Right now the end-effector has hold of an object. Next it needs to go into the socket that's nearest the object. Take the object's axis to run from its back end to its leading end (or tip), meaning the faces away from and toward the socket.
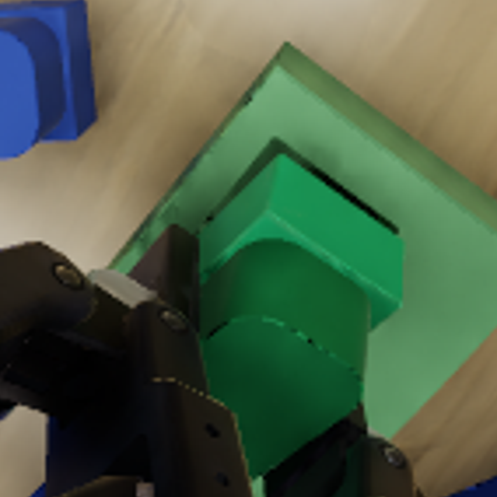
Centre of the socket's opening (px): [244, 294]
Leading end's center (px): [245, 289]
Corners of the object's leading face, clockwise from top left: [103, 326], [280, 151], [407, 242], [217, 399]
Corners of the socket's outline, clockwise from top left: [274, 134], [400, 229], [216, 433], [98, 349]
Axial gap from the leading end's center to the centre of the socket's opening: 11.7 mm
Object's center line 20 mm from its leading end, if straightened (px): [234, 331]
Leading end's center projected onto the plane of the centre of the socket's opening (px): [251, 268]
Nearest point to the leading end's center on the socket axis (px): [238, 316]

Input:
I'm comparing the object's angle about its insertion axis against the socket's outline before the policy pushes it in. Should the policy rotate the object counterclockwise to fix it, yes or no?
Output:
Yes.

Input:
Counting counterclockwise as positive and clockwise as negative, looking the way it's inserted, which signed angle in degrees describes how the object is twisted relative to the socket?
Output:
-2°

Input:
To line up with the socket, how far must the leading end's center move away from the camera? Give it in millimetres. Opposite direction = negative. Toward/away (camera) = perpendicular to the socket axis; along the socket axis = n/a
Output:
6.5

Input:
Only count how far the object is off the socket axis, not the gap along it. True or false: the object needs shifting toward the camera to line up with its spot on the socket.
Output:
False

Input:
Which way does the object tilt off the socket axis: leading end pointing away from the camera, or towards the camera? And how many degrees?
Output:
18° towards

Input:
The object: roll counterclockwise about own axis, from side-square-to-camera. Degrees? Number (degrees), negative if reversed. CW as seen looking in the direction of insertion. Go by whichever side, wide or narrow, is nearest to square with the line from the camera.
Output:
-27
